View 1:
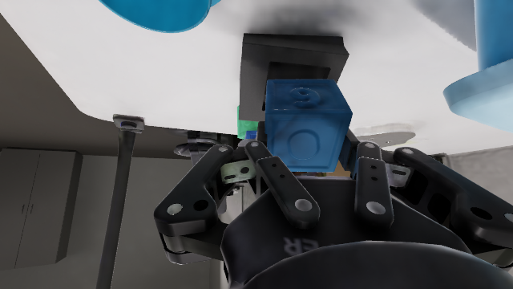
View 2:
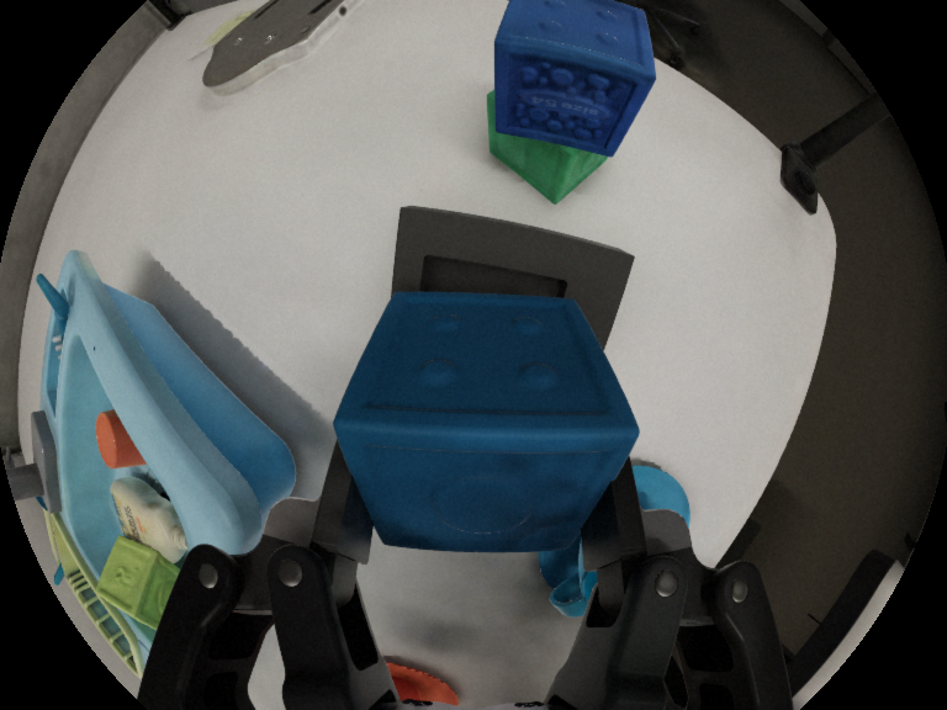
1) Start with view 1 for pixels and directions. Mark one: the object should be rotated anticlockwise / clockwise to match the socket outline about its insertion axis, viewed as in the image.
clockwise
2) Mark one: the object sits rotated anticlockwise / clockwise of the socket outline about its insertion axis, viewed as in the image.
anticlockwise
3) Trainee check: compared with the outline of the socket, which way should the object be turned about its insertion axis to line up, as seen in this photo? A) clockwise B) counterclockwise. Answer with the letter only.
A
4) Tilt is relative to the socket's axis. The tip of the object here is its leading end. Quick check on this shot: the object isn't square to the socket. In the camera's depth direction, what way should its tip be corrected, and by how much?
Toward the camera, 7.9°
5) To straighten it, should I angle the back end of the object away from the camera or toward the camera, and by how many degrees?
Away from the camera, 7.9 degrees
